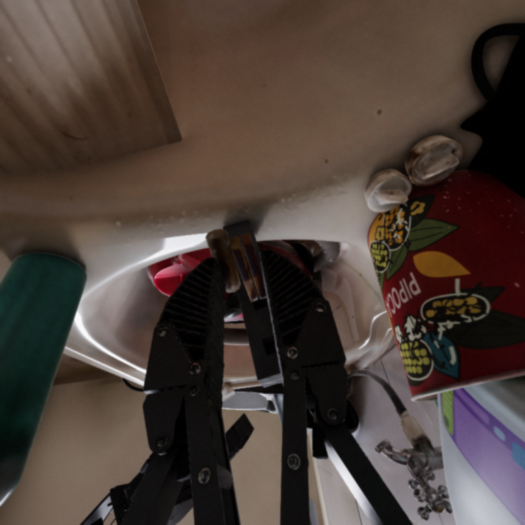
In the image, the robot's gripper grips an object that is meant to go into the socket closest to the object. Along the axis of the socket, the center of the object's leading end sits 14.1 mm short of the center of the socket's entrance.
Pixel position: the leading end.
[257, 294]
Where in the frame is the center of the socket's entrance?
[260, 301]
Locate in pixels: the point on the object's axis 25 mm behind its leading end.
[250, 272]
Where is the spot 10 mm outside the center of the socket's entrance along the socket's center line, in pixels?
[258, 295]
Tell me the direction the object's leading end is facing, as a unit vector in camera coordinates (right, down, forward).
[0.16, 0.66, 0.74]
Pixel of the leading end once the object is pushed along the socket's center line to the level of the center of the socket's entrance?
[261, 303]
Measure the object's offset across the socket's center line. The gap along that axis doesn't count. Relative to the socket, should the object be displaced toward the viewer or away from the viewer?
Away from the viewer
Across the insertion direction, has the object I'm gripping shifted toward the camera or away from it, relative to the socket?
It has shifted toward the camera.
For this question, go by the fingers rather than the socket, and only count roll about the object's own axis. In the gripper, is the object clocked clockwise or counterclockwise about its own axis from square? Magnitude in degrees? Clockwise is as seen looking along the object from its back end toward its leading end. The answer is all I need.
7° counterclockwise
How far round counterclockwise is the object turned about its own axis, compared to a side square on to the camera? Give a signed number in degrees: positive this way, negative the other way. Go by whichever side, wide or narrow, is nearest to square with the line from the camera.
-2
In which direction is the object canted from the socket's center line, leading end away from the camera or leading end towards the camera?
towards
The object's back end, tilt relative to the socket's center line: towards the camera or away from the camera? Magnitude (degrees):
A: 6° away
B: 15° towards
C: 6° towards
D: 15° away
A
